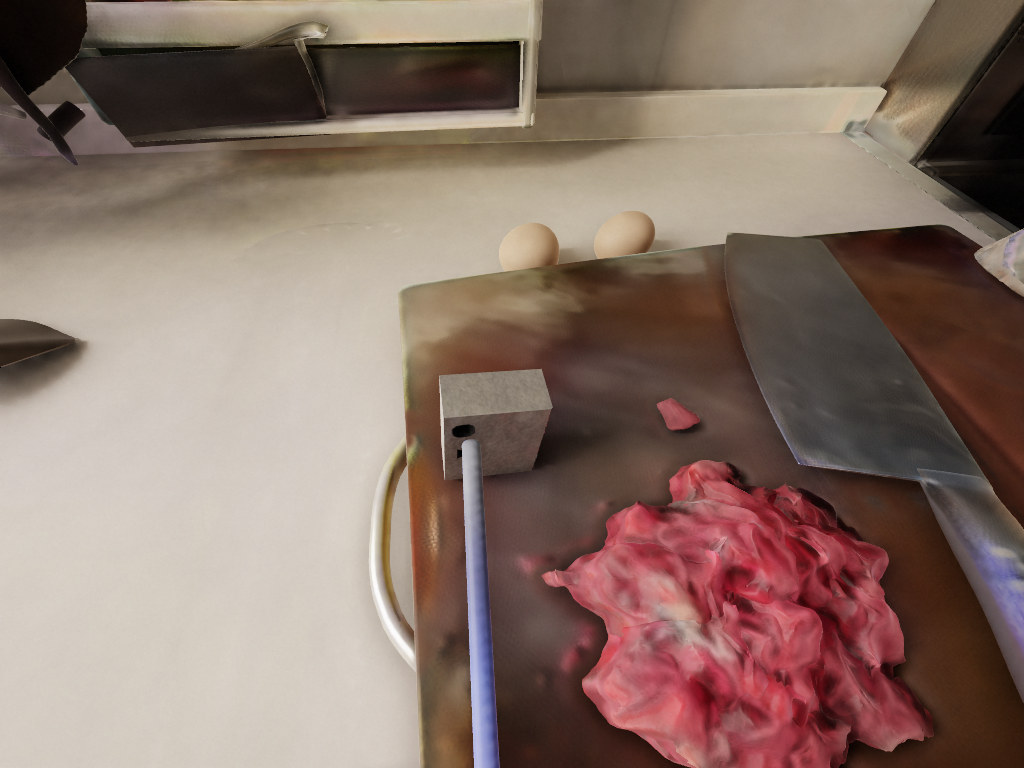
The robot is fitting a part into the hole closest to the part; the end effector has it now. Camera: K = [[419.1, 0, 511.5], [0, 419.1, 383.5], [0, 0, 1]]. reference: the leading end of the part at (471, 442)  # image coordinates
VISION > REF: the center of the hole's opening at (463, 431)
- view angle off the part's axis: 67 deg
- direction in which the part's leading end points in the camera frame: [-0.10, -0.85, 0.51]
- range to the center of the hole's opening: 16.3 cm
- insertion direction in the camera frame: [-0.18, -0.78, 0.60]
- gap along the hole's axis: 6.3 mm
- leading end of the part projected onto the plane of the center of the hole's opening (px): (469, 427)
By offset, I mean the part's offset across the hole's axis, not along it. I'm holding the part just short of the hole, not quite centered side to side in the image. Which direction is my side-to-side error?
Rightward.
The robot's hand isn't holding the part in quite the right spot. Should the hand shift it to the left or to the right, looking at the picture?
It should shift it to the left.
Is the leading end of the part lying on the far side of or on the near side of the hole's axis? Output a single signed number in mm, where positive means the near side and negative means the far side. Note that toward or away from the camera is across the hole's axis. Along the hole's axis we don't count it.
1.7
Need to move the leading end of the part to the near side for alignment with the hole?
no
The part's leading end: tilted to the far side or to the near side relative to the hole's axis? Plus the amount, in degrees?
7 deg to the near side
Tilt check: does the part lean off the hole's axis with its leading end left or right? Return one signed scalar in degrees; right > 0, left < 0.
5
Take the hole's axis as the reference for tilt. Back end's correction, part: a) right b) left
a
